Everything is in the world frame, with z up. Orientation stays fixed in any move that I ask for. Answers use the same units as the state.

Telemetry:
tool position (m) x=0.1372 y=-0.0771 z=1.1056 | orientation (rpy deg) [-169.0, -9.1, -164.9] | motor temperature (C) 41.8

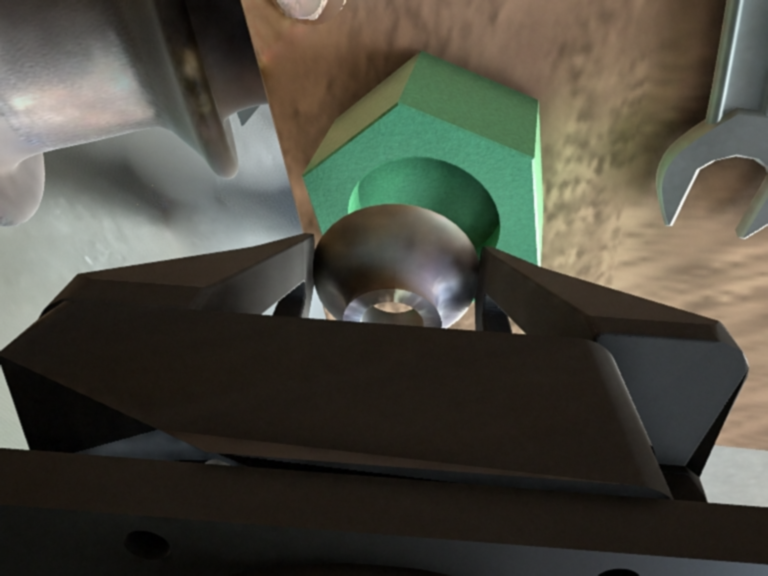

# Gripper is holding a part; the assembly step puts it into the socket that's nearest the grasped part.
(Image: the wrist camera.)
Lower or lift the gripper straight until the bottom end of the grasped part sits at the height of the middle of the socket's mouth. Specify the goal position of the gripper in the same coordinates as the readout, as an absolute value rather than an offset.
x=0.1372 y=-0.0771 z=1.0819
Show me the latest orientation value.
[-169.0, -9.1, -164.9]
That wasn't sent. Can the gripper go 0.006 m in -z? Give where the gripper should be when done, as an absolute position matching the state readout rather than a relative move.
x=0.1372 y=-0.0771 z=1.0996
